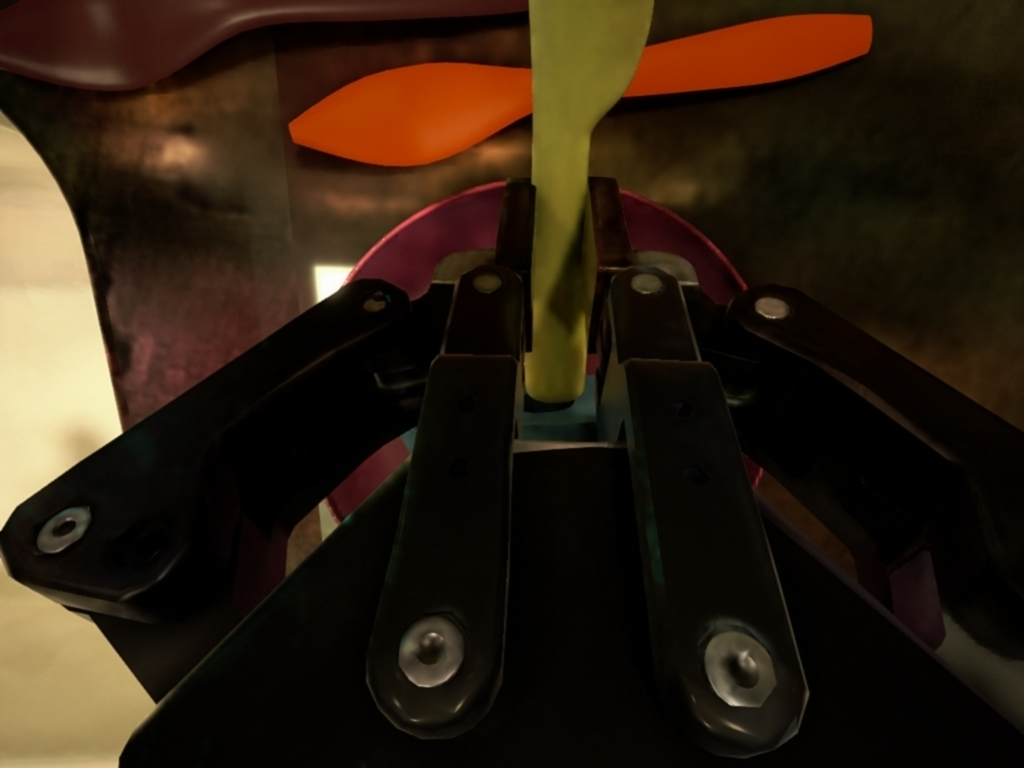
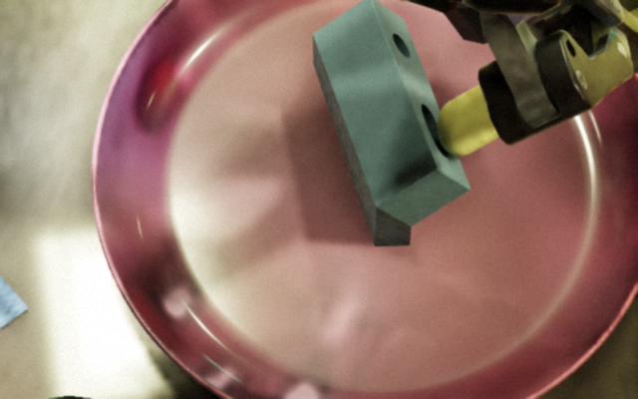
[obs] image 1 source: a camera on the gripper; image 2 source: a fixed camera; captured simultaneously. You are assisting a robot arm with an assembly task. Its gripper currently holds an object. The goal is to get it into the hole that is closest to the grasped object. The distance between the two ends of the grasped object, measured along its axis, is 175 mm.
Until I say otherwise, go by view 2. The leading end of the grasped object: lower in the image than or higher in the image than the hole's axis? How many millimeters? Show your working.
Leading end at (439, 138), hole at (434, 130)
Gap along the axis ≈ 0.7 mm
Pushed straight in, it lands at (438, 139)
Its miss has a component of 9.3 px down in the image
Scale that way ≈ 3.06 px/mm
Offset = 9.3 / 3.06 = 3.0 mm
So: 3.0 mm lower

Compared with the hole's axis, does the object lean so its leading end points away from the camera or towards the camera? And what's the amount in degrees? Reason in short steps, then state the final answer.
Leading end at (439, 138)
10 mm back along its center line: (464, 124)
If it were straight, that would be at (464, 122)
The difference has a component of 1.0 px towards the camera
At about 0.9 px/mm, that's 1.0 / 0.9 = 1.1 mm
Its back end leans asin(1.1 / 10) = 6° that way, so its leading end points away from the camera
So: 6° away

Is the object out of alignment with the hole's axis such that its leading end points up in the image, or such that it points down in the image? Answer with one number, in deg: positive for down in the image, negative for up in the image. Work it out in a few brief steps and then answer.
Leading end at (439, 138)
10 mm back along its center line: (464, 124)
If it were straight, that would be at (464, 122)
The difference has a component of 1.6 px down in the image
At about 3.08 px/mm, that's 1.6 / 3.08 = 0.5 mm
Its back end leans asin(0.5 / 10) = 3° that way, so its leading end points up in the image
So: -3

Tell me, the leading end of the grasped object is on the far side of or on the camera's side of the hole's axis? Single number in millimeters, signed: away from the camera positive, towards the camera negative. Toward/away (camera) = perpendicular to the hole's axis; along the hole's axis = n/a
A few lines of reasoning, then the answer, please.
View 2: leading end at (439, 138), hole at (434, 130)
View 1: leading end at (554, 399), hole at (544, 401)
Let g be the gap along the axis, d the offset away from view 2's camera, and s the offset downward in view 2
s ≈ 3.0 mm
In view 2 it looks 0.1 mm out along the axis: 0.95 g + 0.3 d = 0.1
In view 1 it looks 0.1 mm out along the axis: 0.64 g + 0.7 d + 0.32 s = 0.1
Solving: g = 0.7 mm, d = -1.9 mm
So: -1.9

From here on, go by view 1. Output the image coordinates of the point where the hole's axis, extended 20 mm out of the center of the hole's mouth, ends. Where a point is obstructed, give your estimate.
(538, 363)

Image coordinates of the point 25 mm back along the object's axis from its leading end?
(555, 353)

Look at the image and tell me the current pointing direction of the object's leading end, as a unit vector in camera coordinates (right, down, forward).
[0.05, 0.61, 0.79]

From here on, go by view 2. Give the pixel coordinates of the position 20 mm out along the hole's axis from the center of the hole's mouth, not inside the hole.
(484, 98)

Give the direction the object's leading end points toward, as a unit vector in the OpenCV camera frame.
[-0.78, 0.44, 0.46]

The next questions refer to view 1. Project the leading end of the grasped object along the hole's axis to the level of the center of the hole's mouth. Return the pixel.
(554, 401)

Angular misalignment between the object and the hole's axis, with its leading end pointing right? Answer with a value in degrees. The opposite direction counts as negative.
-5

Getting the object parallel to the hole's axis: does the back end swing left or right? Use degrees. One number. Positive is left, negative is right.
5
